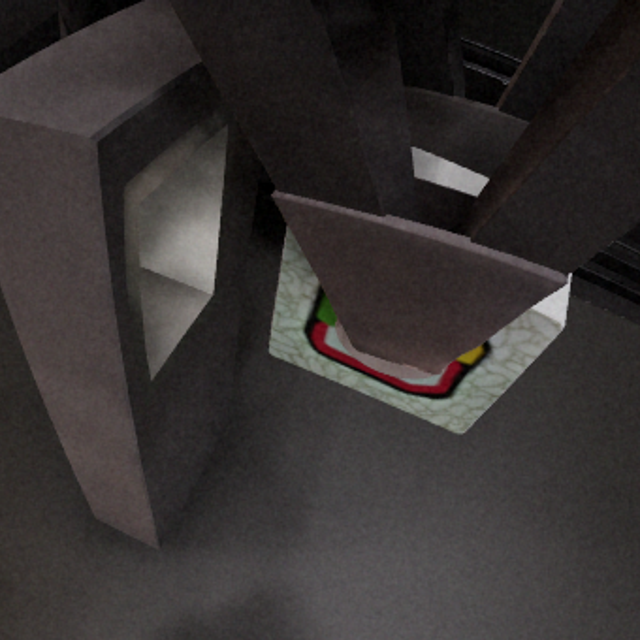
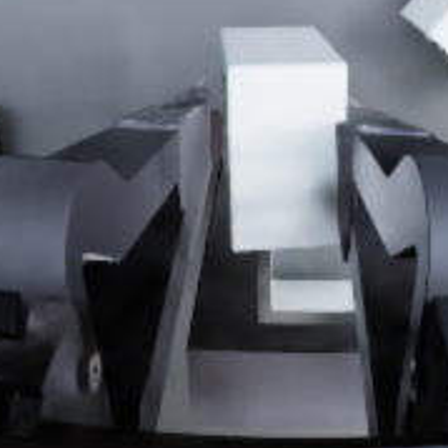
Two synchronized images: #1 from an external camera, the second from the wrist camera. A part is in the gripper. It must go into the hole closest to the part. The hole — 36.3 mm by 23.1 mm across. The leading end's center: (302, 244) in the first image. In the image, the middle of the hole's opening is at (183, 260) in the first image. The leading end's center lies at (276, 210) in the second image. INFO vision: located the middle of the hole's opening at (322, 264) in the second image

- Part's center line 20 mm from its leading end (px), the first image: (424, 294)
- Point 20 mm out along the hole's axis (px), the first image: (306, 309)
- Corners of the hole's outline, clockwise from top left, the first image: (135, 207), (229, 122), (214, 293), (149, 384)
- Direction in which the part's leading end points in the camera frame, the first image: [-0.92, -0.39, -0.01]
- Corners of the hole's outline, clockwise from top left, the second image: (270, 225), (363, 227), (384, 310), (270, 310)
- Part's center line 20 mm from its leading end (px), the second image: (276, 121)
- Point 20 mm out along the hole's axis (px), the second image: (326, 184)
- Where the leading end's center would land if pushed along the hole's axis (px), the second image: (274, 268)
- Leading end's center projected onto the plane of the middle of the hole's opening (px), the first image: (218, 212)

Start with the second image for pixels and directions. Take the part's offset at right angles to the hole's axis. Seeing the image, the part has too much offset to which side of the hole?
The left

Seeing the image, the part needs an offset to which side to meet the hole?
The right

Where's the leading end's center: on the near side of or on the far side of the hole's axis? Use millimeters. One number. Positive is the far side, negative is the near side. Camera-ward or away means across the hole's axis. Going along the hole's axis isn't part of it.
-2.4

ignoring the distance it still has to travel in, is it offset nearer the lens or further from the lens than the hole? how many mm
nearer the lens, 2.4 mm

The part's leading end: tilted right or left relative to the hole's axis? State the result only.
Right

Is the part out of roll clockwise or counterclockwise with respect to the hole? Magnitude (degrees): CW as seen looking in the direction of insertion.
Counterclockwise, 7°

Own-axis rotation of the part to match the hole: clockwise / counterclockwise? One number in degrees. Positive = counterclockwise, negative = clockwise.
-7
